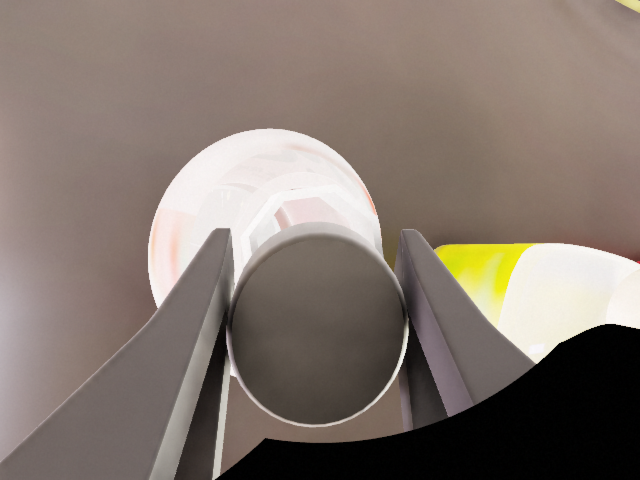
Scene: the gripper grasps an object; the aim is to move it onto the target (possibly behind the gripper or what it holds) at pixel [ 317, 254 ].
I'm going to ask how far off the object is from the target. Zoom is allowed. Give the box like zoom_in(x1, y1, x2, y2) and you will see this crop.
zoom_in(110, 100, 490, 480)
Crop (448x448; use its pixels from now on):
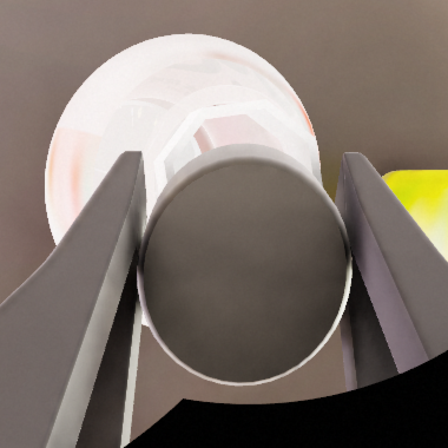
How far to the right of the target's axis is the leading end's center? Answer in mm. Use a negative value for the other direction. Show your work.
Leading end at (241, 249), target at (245, 182)
Gap along the axis ≈ 5.1 mm
Pushed straight on, it lands at (234, 246)
Its miss has a component of 10.7 px left
Scale that way ≈ 6.04 px/mm
Offset = 10.7 / 6.04 = 1.8 mm
Answer: -1.8
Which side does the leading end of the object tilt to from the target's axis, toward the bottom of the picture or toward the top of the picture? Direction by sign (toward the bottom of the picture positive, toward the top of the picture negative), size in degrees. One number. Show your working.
Leading end at (241, 249)
10 mm back along its center line: (244, 265)
If it were straight, that would be at (257, 255)
The difference has a component of 9.9 px toward the bottom of the picture
At about 7.0 px/mm, that's 9.9 / 7.0 = 1.4 mm
Its tail end leans asin(1.4 / 10) = 8° that way, so its leading end points toward the top of the picture
Answer: -8
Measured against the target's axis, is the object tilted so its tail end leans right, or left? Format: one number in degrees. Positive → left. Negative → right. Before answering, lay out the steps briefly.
Leading end at (241, 249)
10 mm back along its center line: (244, 265)
If it were straight, that would be at (257, 255)
The difference has a component of 13.2 px left
At about 6.8 px/mm, that's 13.2 / 6.8 = 1.9 mm
Its tail end leans asin(1.9 / 10) = 11° that way, so its leading end points right
Answer: 11
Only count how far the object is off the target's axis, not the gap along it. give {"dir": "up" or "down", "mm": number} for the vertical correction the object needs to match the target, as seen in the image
{"dir": "up", "mm": 10.3}
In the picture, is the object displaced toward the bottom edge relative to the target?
Yes
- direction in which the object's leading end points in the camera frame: [-0.04, -0.13, 0.99]
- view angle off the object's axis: 14 deg
